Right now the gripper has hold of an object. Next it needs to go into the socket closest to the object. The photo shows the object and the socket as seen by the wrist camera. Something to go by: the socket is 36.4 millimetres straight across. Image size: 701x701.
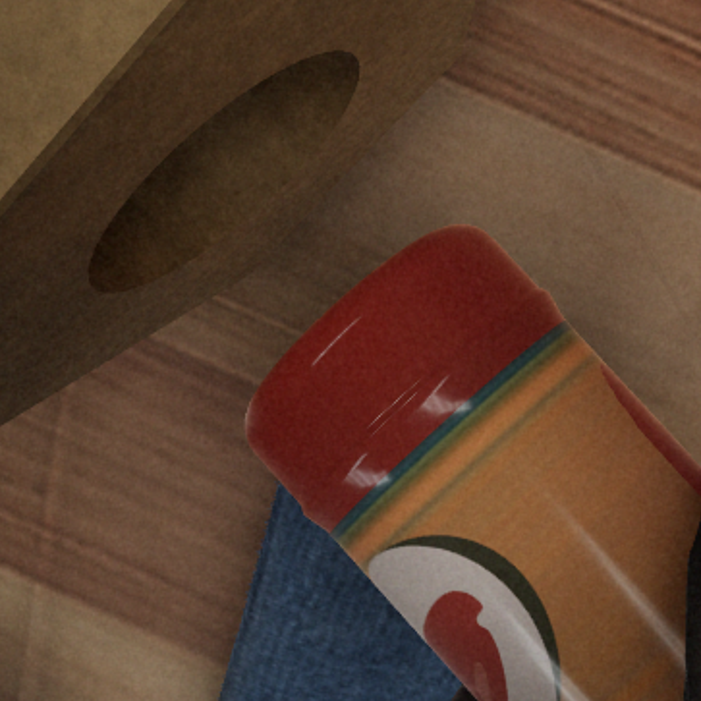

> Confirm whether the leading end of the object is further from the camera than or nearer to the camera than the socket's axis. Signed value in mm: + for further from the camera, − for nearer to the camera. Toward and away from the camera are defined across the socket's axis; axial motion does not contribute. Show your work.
Leading end at [350, 316], socket at [229, 176]
Gap along the axis ≈ 19.3 mm
Pushed straight in, it lands at [231, 184]
Its miss has a component of 7.1 px further from the camera
Scale that way ≈ 2.69 px/mm
Offset = 7.1 / 2.69 = 2.6 mm
Final answer: 2.6
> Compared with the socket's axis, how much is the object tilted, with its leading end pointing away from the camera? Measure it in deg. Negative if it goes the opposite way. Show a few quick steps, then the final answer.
Leading end at [350, 316]
50 mm back along its center line: [672, 671]
If it were straight, that would be at [669, 671]
The difference has a component of 1.5 px nearer to the camera
At about 2.15 px/mm, that's 1.5 / 2.15 = 0.7 mm
Its back end leans asin(0.7 / 50) = 1° that way, so its leading end points further from the camera
Final answer: 1
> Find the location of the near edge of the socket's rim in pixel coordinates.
[191, 132]
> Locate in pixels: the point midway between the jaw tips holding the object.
[675, 627]
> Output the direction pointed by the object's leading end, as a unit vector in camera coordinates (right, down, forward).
[-0.67, -0.74, 0.07]
